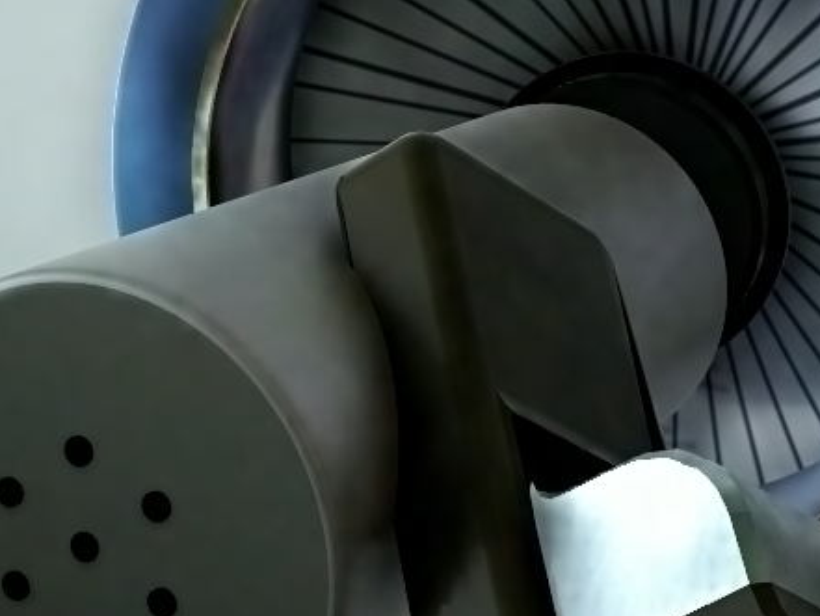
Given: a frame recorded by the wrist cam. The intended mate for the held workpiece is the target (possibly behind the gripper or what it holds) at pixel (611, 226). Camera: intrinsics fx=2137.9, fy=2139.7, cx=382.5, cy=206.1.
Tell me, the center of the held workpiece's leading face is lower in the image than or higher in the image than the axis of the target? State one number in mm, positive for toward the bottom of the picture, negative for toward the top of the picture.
0.5

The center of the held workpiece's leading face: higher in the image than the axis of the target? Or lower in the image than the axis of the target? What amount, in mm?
lower, 0.5 mm

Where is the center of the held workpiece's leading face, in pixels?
(553, 280)

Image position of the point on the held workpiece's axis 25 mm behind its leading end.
(446, 340)

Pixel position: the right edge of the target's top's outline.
(762, 234)

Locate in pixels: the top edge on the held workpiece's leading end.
(555, 103)

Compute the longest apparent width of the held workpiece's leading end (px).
355 px

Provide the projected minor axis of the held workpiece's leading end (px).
326 px

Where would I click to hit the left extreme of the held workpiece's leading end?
(391, 265)

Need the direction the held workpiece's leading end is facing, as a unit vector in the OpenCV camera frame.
[0.41, -0.16, 0.90]

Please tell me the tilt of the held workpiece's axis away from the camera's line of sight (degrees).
23°

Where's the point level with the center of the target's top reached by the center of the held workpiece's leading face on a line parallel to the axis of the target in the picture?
(610, 230)

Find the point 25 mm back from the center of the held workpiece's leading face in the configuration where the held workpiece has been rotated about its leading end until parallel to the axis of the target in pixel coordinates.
(481, 342)

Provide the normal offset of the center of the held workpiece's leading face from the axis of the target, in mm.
0.5 mm
